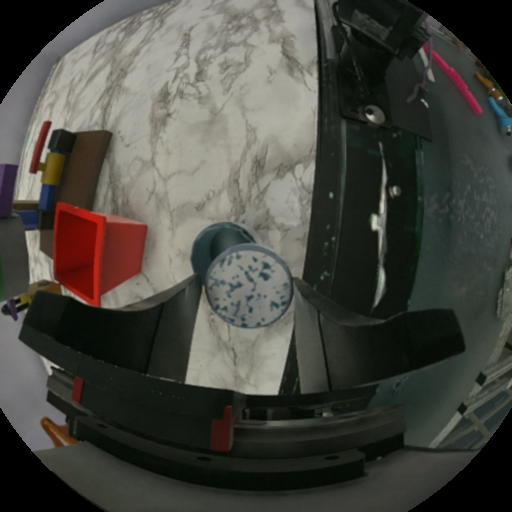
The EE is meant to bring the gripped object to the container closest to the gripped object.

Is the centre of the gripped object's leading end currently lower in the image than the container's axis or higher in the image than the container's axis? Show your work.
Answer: Leading end at (249, 286), container at (222, 260)
Gap along the axis ≈ 15.0 mm
Pushed straight on, it lands at (251, 280)
Its miss has a component of 19.9 px down in the image
Scale that way ≈ 1.19 px/mm
Offset = 19.9 / 1.19 = 16.7 mm
So: Lower
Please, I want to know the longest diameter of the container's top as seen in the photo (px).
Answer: 69
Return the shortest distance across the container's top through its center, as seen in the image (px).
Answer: 65
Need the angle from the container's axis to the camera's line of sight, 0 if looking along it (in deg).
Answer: 17
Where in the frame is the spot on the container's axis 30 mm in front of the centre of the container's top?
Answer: (211, 267)
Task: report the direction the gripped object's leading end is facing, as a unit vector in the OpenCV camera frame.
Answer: [0.03, -0.19, 0.98]
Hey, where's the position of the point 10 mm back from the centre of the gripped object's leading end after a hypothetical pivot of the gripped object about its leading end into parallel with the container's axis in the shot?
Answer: (247, 290)
